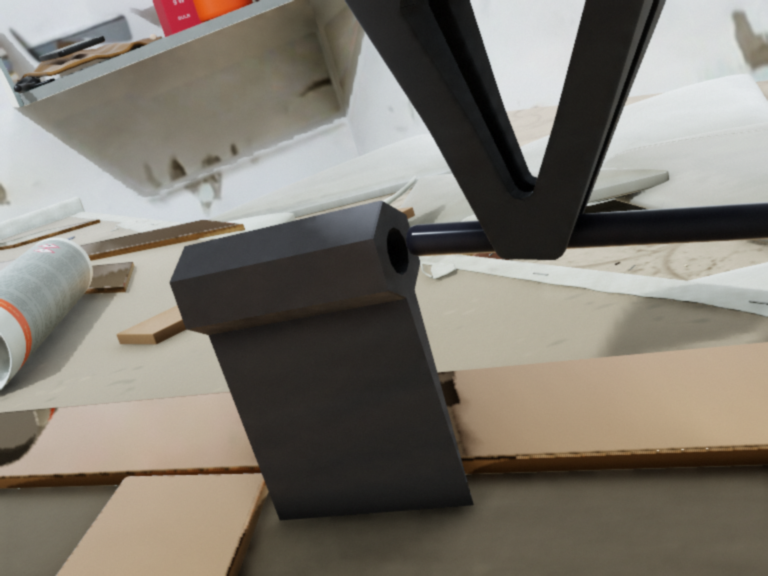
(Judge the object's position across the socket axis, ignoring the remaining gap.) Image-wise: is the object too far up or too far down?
Too far up
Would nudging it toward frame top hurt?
Yes
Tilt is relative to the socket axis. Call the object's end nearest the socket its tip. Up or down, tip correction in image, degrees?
Down 8°
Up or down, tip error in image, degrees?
Up 8°
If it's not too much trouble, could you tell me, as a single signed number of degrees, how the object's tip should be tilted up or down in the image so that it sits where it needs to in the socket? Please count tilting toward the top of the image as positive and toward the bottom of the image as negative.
-8°
